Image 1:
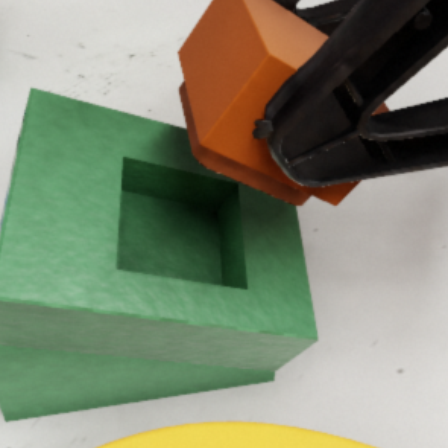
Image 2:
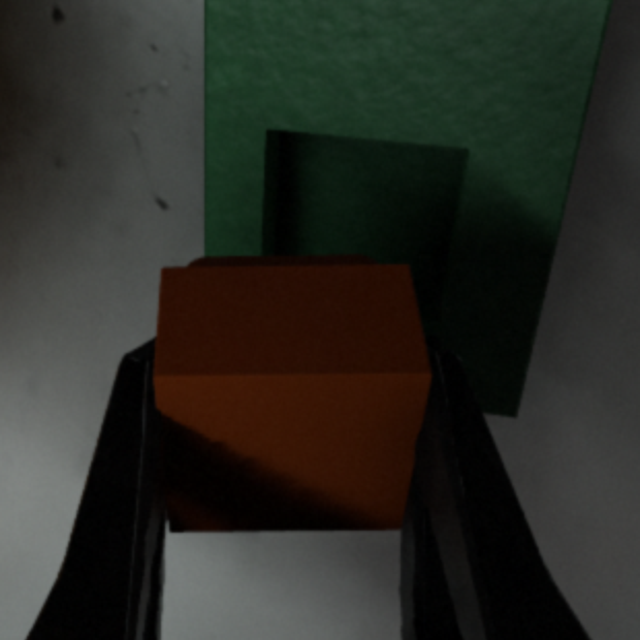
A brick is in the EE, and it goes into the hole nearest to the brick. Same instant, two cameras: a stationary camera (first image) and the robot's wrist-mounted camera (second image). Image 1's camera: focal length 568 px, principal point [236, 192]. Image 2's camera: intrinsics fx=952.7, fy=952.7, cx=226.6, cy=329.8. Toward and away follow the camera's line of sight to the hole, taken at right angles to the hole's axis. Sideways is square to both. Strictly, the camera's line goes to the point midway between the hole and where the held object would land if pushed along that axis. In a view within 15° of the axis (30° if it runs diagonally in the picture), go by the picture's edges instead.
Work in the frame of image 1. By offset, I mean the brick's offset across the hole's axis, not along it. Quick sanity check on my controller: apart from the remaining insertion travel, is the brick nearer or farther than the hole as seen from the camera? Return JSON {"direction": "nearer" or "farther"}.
{"direction": "nearer"}
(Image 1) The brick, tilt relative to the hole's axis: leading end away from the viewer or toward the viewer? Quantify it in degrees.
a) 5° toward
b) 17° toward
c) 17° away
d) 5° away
b
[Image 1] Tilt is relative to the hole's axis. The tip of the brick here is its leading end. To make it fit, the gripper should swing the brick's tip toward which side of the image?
Right
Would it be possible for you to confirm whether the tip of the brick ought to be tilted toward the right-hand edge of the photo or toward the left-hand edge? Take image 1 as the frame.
It ought to be tilted toward the right-hand edge.
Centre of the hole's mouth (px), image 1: [183, 221]
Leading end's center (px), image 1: [239, 145]
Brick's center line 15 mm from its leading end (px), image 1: [284, 89]
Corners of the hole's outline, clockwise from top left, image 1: [123, 156], [238, 183], [247, 289], [116, 269]
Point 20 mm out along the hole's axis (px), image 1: [214, 176]
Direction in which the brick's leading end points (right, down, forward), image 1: [-0.57, 0.68, 0.46]
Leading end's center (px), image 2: [280, 324]
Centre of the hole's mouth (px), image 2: [356, 229]
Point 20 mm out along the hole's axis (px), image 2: [342, 285]
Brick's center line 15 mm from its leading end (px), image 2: [285, 404]
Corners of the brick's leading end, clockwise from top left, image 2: [182, 254], [383, 252], [365, 385], [190, 388]
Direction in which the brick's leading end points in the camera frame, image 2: [0.00, -0.71, 0.71]
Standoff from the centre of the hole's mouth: 38.5 mm
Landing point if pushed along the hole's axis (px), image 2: [319, 209]
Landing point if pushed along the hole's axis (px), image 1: [172, 242]
